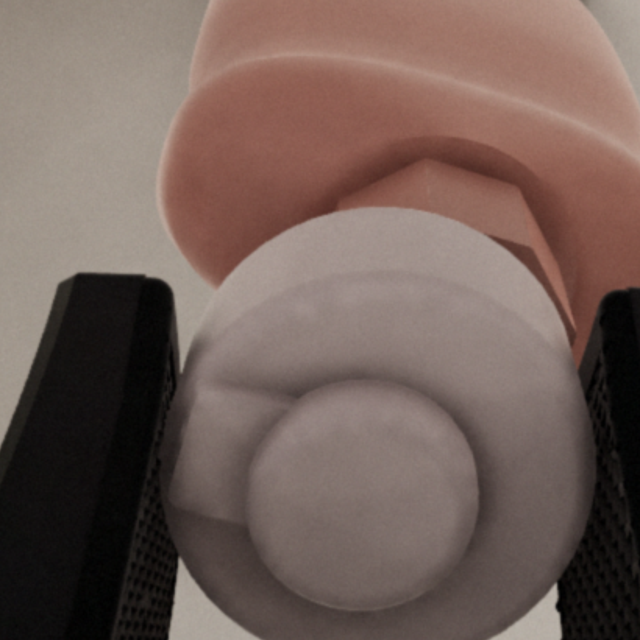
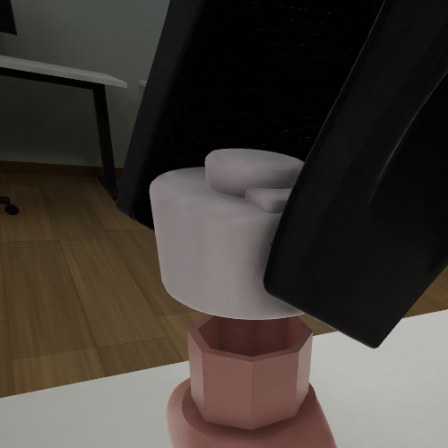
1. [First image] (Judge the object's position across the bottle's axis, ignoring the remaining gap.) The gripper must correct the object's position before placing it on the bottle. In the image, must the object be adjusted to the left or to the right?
To the right
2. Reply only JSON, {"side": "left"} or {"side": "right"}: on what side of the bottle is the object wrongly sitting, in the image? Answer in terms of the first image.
{"side": "left"}
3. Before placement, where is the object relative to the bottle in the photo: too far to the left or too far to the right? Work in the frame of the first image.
It's too far to the left.
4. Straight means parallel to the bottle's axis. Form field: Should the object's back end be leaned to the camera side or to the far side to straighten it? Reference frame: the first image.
The back end should be leaned 3° to the far side.
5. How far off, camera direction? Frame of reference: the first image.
3 mm too close to the camera.
